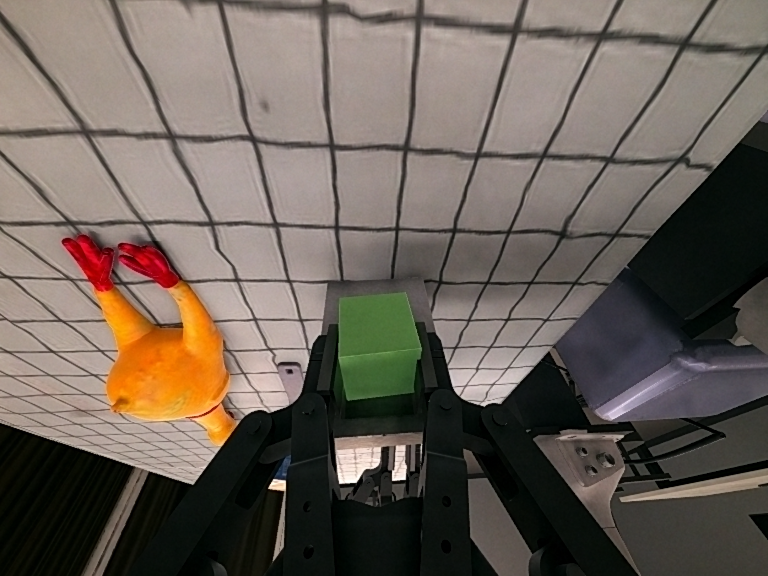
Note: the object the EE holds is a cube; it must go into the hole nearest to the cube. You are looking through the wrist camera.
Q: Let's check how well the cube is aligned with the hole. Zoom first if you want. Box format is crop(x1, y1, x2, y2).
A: crop(290, 280, 470, 460)
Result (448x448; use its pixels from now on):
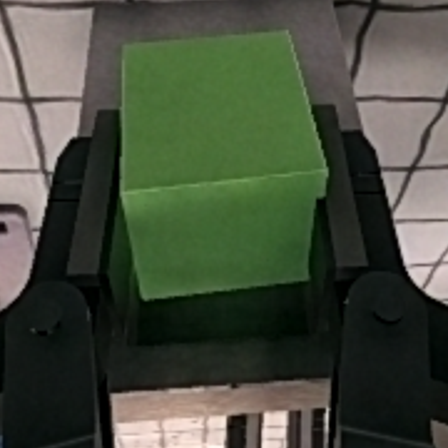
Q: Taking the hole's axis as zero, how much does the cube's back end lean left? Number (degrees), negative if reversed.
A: -1
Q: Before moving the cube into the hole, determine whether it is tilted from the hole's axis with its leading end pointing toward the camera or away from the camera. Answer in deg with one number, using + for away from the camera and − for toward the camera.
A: -6
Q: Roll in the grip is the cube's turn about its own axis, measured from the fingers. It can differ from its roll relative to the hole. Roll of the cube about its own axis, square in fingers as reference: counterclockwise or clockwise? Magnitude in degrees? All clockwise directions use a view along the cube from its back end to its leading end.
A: counterclockwise, 6°
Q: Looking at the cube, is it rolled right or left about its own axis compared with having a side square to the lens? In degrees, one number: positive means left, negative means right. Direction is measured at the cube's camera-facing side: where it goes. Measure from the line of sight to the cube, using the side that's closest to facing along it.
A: -4
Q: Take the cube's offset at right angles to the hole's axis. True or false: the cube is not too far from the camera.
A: False
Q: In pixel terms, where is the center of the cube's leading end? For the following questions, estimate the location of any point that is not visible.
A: x=219, y=211
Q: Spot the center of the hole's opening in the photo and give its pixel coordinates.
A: x=218, y=244
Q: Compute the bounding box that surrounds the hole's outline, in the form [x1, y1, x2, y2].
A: [126, 160, 317, 347]
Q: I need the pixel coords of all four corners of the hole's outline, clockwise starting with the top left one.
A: x=135, y=170, x=292, y=160, x=317, y=334, x=126, y=347
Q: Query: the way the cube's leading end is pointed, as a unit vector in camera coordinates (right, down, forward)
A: [0.01, 0.77, 0.64]
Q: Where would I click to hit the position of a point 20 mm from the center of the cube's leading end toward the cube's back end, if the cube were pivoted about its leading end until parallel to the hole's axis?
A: x=216, y=162
